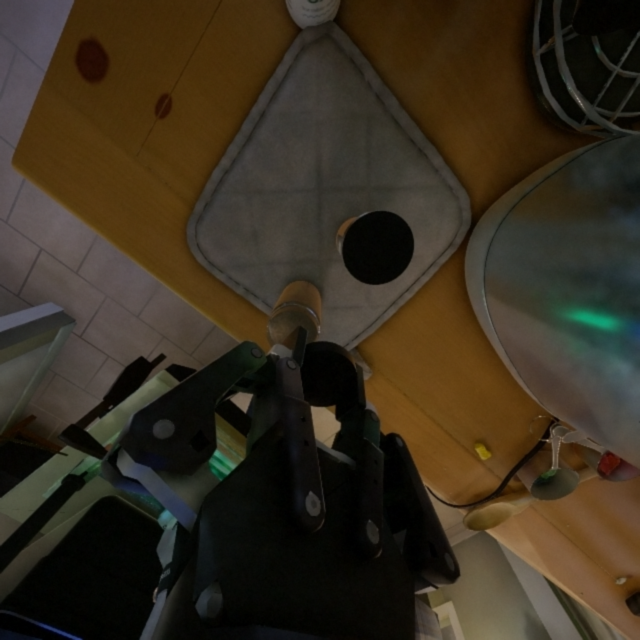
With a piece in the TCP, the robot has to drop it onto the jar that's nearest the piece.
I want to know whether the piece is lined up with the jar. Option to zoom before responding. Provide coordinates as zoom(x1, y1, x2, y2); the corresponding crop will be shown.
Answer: zoom(230, 260, 400, 430)
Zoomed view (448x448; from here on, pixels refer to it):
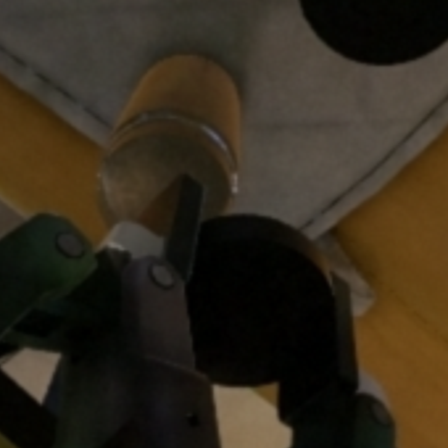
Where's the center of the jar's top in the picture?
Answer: (163, 197)
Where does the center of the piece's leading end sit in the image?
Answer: (242, 290)
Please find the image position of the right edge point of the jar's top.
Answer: (232, 204)
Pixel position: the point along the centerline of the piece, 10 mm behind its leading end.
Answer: (243, 316)
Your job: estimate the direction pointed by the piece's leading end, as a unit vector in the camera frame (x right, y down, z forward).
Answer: [-0.02, -0.42, 0.91]
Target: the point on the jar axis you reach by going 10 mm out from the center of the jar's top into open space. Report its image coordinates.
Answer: (159, 214)
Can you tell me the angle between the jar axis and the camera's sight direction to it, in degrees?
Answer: 25°
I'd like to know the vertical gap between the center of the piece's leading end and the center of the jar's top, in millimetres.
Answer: 18 mm
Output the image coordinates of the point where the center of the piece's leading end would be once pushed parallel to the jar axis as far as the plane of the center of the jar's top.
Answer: (241, 253)
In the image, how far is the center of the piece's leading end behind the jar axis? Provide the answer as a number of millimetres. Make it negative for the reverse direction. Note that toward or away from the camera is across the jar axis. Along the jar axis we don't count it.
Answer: 14
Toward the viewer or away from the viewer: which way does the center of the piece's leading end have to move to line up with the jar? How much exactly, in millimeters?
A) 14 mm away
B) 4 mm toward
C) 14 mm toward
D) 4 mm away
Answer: C
